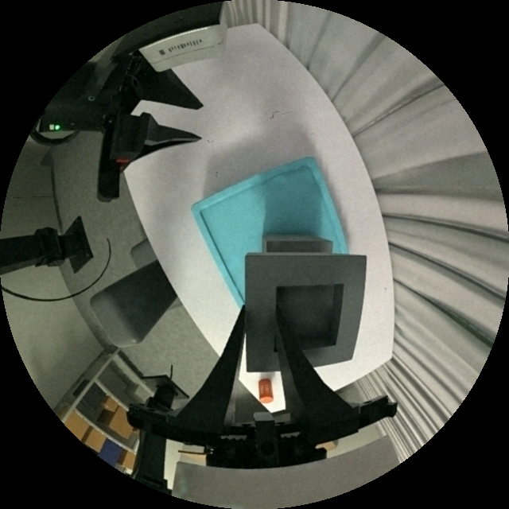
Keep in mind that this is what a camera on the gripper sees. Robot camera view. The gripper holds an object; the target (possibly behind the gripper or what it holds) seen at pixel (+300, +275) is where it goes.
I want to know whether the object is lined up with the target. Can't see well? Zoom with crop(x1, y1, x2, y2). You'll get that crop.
crop(160, 200, 330, 370)
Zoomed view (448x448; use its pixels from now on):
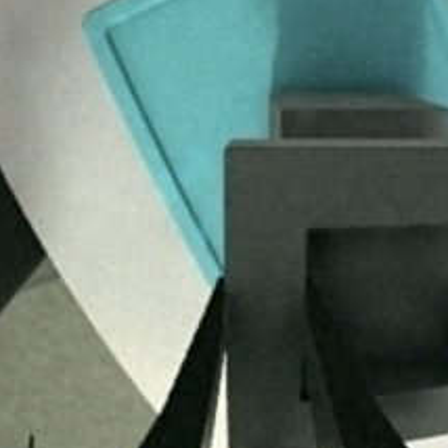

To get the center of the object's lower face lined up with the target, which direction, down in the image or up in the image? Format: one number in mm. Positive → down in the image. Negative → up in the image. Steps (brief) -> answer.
Leading end at (335, 244), target at (369, 198)
Gap along the axis ≈ 34.5 mm
Pushed straight on, it lands at (321, 215)
Its miss has a component of 15.7 px down in the image
Scale that way ≈ 1.89 px/mm
Offset = 15.7 / 1.89 = 8.3 mm
Answer: -8.3

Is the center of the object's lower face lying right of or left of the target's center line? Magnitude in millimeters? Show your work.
Leading end at (335, 244), target at (369, 198)
Gap along the axis ≈ 34.5 mm
Pushed straight on, it lands at (321, 215)
Its miss has a component of 46.4 px left
Scale that way ≈ 1.94 px/mm
Offset = 46.4 / 1.94 = 23.9 mm
Answer: 23.9 mm left

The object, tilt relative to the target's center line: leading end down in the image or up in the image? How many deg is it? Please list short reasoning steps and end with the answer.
Leading end at (335, 244)
50 mm back along its center line: (366, 281)
If it were straight, that would be at (364, 305)
The difference has a component of 23.0 px up in the image
At about 2.6 px/mm, that's 23.0 / 2.6 = 8.8 mm
Its back end leans asin(8.8 / 50) = 10° that way, so its leading end points down in the image
Answer: 10 degrees down
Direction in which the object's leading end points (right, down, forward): [-0.02, -0.03, 1.00]
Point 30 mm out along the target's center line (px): (387, 220)
